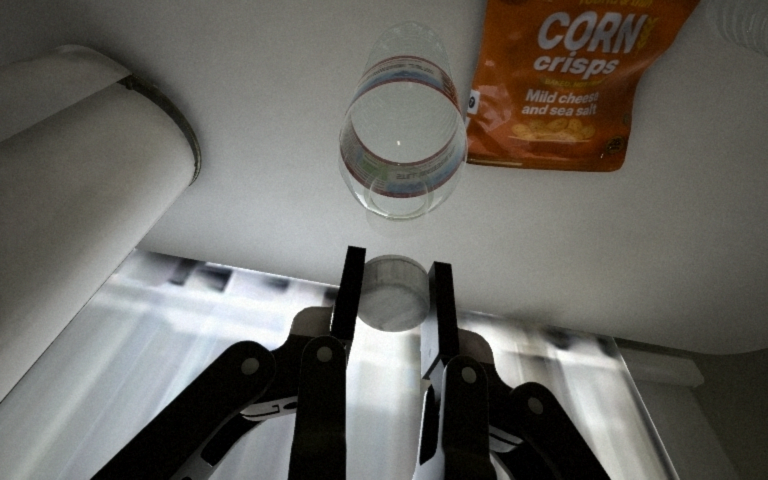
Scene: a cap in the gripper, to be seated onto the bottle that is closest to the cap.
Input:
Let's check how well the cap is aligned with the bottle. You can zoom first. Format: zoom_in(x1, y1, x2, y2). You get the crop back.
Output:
zoom_in(280, 90, 530, 340)
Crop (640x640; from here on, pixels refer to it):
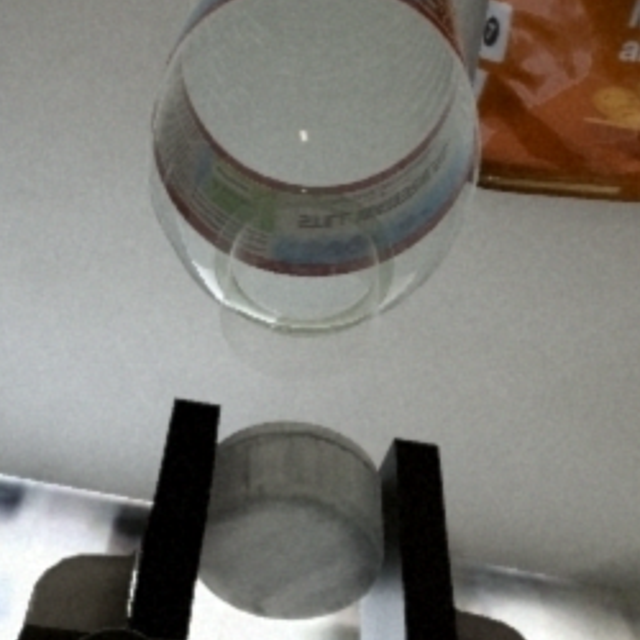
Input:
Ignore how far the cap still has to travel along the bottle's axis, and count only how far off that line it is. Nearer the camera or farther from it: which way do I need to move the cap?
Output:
Nearer the camera.
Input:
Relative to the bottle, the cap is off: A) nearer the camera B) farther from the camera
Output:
B
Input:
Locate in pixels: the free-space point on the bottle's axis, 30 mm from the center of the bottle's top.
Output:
(294, 399)
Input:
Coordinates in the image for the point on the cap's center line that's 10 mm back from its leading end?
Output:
(287, 540)
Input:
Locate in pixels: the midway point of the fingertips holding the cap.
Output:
(294, 457)
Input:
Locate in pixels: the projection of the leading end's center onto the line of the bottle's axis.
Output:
(293, 402)
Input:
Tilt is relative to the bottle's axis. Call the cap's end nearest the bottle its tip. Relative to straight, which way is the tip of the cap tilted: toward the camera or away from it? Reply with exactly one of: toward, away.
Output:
away
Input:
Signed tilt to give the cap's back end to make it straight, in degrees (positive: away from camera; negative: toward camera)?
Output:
+6°
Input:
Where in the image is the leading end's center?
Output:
(289, 490)
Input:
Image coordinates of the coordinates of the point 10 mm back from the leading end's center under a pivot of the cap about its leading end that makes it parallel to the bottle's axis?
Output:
(285, 544)
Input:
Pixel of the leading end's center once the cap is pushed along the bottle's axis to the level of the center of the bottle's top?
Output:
(298, 357)
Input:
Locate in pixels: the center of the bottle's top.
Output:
(303, 270)
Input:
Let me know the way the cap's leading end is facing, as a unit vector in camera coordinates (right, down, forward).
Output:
[0.05, -0.62, 0.79]
